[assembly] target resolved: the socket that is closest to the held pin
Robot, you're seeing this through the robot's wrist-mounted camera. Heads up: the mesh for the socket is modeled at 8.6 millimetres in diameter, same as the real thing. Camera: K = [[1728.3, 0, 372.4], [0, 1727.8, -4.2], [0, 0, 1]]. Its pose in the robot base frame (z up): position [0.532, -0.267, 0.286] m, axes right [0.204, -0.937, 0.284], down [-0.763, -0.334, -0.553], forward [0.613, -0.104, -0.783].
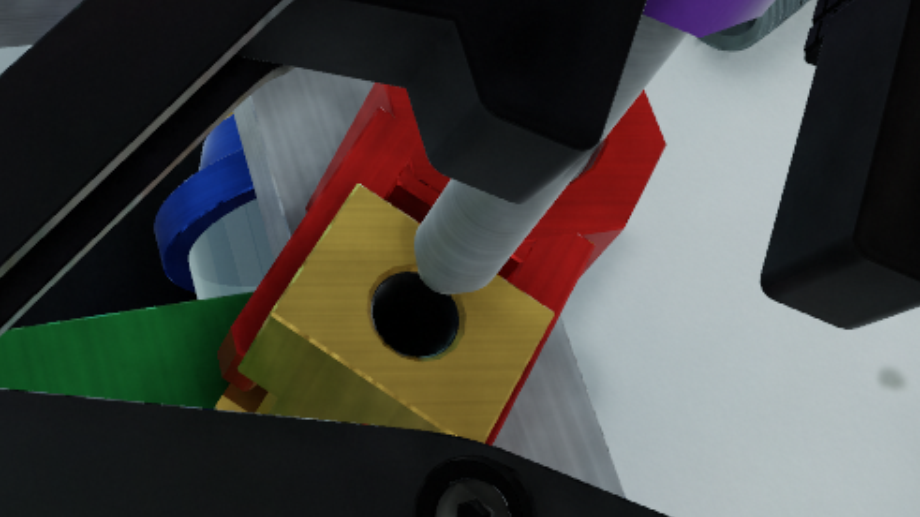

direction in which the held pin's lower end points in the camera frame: [-0.27, 0.53, 0.80]
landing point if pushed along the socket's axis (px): [395, 334]

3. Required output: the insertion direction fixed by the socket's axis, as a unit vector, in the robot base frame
[0.00, 0.00, -1.00]
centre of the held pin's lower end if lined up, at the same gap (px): [465, 247]
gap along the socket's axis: 14.8 mm
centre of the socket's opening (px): [416, 313]

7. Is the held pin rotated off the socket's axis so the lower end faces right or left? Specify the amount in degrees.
1.1° right

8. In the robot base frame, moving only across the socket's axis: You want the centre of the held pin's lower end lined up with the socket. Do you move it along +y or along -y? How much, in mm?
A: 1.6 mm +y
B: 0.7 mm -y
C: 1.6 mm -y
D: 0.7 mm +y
C

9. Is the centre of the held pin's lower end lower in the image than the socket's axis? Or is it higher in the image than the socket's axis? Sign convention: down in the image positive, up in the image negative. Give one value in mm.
2.5

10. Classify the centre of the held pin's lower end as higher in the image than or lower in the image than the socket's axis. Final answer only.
lower
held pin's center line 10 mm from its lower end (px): [478, 221]
